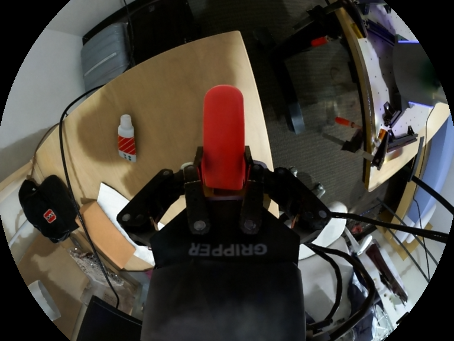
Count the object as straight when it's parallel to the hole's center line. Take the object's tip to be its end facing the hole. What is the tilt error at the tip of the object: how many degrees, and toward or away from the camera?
3.5° toward the camera
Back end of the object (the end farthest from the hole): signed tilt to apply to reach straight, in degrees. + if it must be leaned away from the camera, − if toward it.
-3.5°
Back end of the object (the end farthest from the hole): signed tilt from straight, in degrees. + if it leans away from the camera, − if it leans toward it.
3.5°
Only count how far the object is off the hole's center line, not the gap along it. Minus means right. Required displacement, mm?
-8.8 mm
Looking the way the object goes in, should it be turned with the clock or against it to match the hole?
Against it
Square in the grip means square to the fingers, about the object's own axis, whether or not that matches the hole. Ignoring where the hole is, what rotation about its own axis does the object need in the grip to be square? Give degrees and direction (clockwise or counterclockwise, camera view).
9.2° counterclockwise
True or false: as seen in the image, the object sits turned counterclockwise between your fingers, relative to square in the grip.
False
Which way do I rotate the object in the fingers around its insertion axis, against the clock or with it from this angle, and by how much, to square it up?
Against the clock, 9.2°
